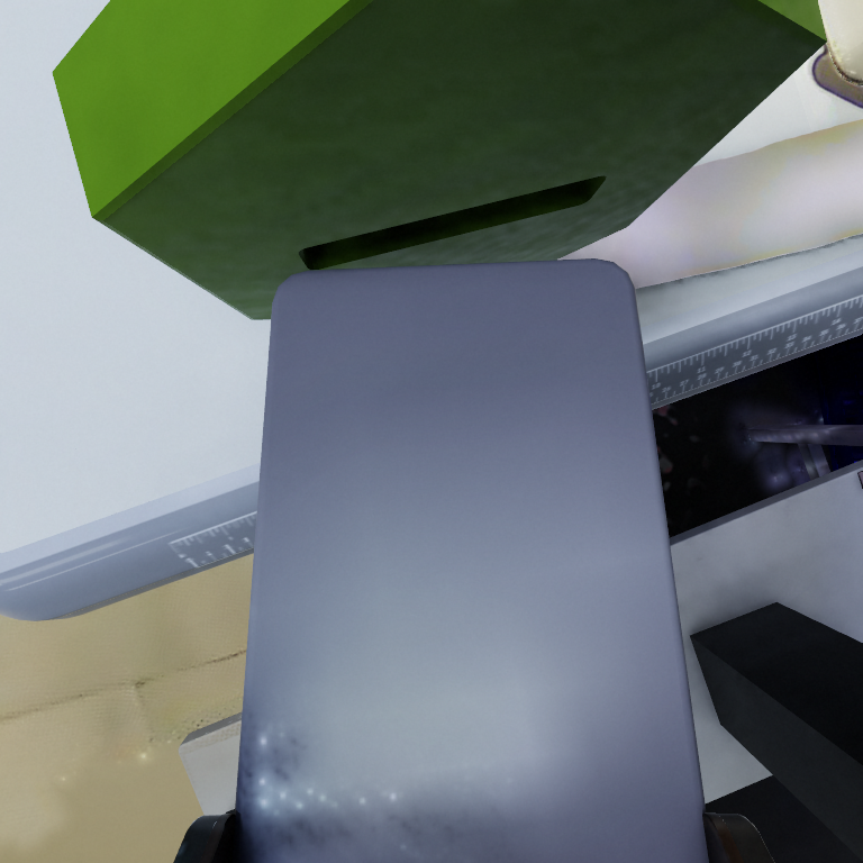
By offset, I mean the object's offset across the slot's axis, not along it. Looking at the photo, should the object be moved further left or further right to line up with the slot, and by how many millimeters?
Further right, 4 mm

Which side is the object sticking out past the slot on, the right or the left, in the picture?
left

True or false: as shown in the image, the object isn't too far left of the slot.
False

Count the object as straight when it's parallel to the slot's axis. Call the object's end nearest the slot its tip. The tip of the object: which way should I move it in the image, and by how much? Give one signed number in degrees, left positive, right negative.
11°

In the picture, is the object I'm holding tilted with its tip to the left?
No

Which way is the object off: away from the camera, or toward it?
toward

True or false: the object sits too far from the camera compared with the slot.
False

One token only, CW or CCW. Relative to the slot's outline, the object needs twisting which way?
CW

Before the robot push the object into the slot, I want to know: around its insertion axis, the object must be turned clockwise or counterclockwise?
Clockwise

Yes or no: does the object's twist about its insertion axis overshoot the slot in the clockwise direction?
No

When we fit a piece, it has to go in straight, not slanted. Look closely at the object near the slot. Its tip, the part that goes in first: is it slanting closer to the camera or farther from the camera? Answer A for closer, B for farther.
B

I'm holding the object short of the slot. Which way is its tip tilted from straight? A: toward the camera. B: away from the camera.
B

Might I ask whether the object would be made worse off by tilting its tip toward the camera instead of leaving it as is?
No
